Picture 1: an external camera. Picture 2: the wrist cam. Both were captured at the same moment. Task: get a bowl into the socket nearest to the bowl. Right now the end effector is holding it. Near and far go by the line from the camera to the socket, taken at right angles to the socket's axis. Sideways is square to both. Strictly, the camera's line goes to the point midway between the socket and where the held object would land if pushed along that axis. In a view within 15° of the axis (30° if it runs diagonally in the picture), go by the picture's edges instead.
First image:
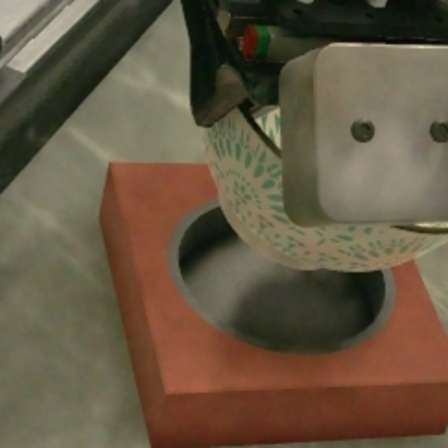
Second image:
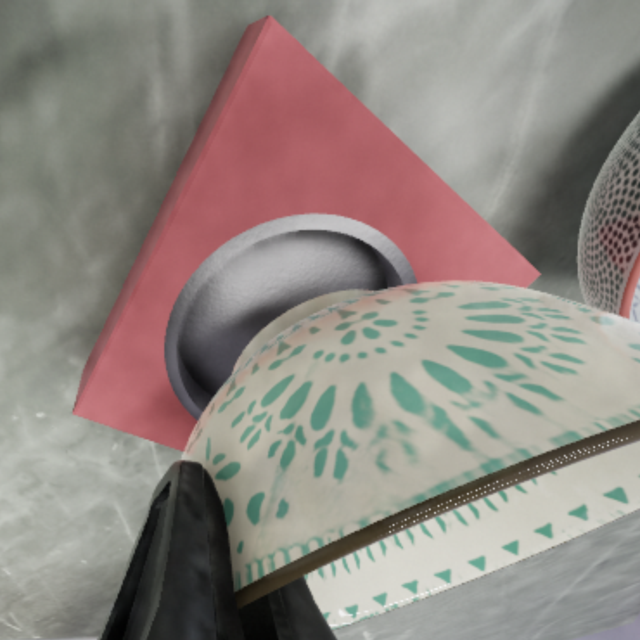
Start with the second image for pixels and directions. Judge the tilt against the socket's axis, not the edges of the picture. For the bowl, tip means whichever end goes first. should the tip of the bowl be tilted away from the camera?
yes
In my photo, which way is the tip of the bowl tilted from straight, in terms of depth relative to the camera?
Toward the camera
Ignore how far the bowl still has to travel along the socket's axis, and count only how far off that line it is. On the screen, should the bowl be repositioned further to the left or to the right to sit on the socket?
It should be repositioned further to the left.
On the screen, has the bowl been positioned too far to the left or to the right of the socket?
It has been positioned too far to the right.
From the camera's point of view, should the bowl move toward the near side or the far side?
Toward the far side.
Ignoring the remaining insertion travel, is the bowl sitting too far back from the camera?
No.
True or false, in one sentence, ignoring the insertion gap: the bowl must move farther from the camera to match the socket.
True, it must move farther from the camera.
